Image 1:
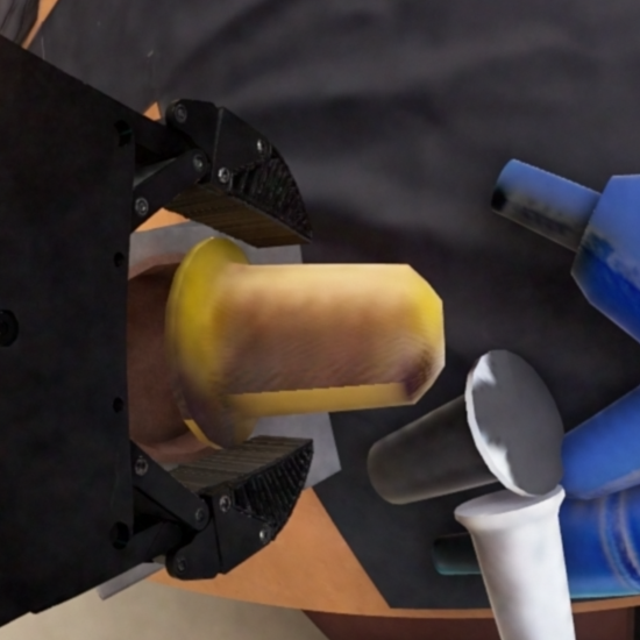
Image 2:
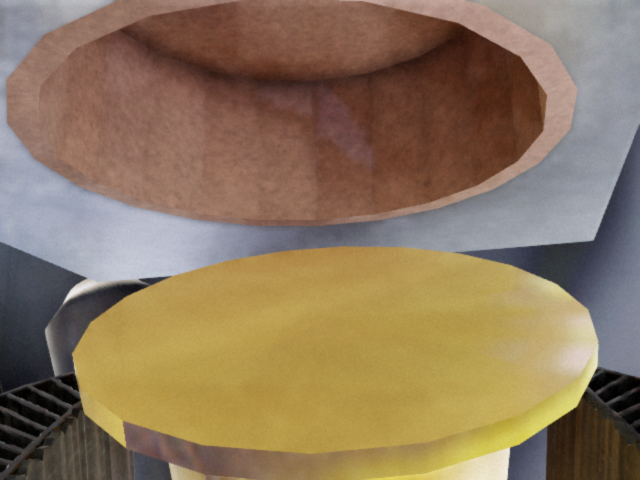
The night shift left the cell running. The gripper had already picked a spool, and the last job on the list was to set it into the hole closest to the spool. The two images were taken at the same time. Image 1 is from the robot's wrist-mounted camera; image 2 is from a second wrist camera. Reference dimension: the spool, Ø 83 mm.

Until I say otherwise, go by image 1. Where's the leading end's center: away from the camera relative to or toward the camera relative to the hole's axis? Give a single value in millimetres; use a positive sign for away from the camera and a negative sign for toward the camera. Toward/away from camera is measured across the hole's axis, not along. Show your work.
Image 1: leading end at (221, 343), hole at (182, 358)
Image 2: leading end at (332, 316), hole at (294, 144)
Let g be the gap along the axis, d the offset away from image 1's camera, and s the offset downward in image 1
s ≈ -5.5 mm
In image 1 it looks 16.6 mm out along the axis: 0.42 g + 0.91 d + 0.03 s = 16.6
In image 2 it looks 28.7 mm out along the axis: 0.91 g + 0.41 d + 0.04 s = 28.7
Solving: g = 29.6 mm, d = 4.7 mm
So: +4.7
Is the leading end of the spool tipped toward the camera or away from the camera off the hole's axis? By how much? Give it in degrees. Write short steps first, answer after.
Leading end at (221, 343)
50 mm back along its center line: (337, 337)
If it were straight, that would be at (295, 338)
The difference has a component of 56.2 px away from the camera
At about 2.11 px/mm, that's 56.2 / 2.11 = 26.6 mm
Its rear end leans asin(26.6 / 50) = 32° that way, so its leading end points toward the camera
So: toward, 32°
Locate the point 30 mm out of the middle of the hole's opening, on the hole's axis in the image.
(212, 357)
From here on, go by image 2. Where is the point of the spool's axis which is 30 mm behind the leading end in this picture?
(340, 472)
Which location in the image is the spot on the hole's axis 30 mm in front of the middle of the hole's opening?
(296, 314)
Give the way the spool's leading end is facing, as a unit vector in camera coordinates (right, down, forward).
[-0.06, -0.96, -0.27]
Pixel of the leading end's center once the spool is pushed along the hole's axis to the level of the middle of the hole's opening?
(328, 154)
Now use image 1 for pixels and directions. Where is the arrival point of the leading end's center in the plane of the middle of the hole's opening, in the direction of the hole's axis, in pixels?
(191, 345)
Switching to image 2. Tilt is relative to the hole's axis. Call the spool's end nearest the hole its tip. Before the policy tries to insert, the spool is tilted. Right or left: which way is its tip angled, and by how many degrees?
Left, 2 degrees
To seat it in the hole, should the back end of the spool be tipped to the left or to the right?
left
